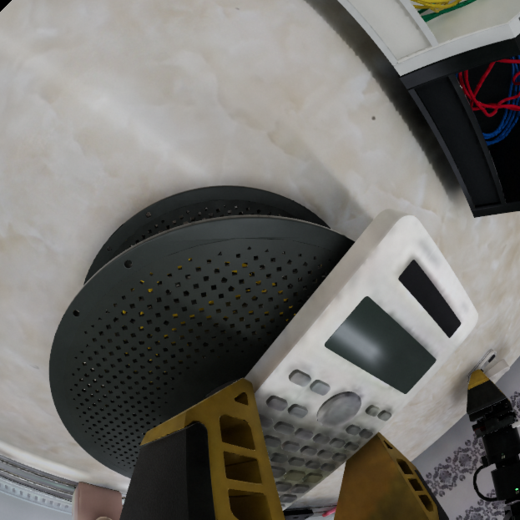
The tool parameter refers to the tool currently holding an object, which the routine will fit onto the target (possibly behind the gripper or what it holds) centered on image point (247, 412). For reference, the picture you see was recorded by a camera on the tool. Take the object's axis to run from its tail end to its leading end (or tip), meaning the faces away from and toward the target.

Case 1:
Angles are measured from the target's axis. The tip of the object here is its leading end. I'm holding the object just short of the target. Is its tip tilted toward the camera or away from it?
Away from the camera.

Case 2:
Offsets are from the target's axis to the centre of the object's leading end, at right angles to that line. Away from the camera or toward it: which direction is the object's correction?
Away from the camera.

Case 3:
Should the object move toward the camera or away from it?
away

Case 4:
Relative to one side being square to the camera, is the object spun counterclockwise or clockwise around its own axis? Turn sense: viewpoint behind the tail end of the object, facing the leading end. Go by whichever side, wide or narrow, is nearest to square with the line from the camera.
Counterclockwise
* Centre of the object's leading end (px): (315, 403)
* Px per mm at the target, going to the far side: 1.1
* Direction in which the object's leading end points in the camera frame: [-0.35, -0.44, 0.83]
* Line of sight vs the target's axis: 54°

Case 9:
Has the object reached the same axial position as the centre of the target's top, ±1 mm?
No
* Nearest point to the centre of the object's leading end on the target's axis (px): (257, 443)
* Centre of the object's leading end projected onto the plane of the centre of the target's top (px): (299, 372)
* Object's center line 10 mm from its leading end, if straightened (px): (324, 420)
